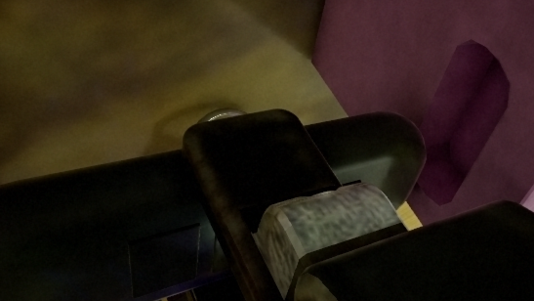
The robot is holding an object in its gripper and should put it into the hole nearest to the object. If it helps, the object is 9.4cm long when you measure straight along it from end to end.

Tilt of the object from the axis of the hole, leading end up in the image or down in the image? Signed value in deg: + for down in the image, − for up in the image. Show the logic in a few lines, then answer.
Leading end at (411, 165)
50 mm back along its center line: (216, 217)
If it were straight, that would be at (215, 212)
The difference has a component of 4.7 px down in the image
At about 4.93 px/mm, that's 4.7 / 4.93 = 1.0 mm
Its tail end leans asin(1.0 / 50) = 1° that way, so its leading end points up in the image
Final answer: -1
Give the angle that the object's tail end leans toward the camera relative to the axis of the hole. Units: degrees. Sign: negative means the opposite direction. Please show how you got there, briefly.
Leading end at (411, 165)
50 mm back along its center line: (216, 217)
If it were straight, that would be at (215, 212)
The difference has a component of 0.6 px toward the camera
At about 1.24 px/mm, that's 0.6 / 1.24 = 0.5 mm
Its tail end leans asin(0.5 / 50) = 1° that way, so its leading end points away from the camera
Final answer: 1
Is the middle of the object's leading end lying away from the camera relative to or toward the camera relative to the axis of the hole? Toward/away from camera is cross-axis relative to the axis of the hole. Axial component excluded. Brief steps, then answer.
Leading end at (411, 165), hole at (452, 129)
Gap along the axis ≈ 1.0 mm
Pushed straight in, it lands at (414, 164)
Its miss has a component of 45.4 px away from the camera
Scale that way ≈ 2.57 px/mm
Offset = 45.4 / 2.57 = 17.7 mm
Final answer: Away
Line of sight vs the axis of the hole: 50°
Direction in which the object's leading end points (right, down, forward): [0.82, -0.21, 0.53]
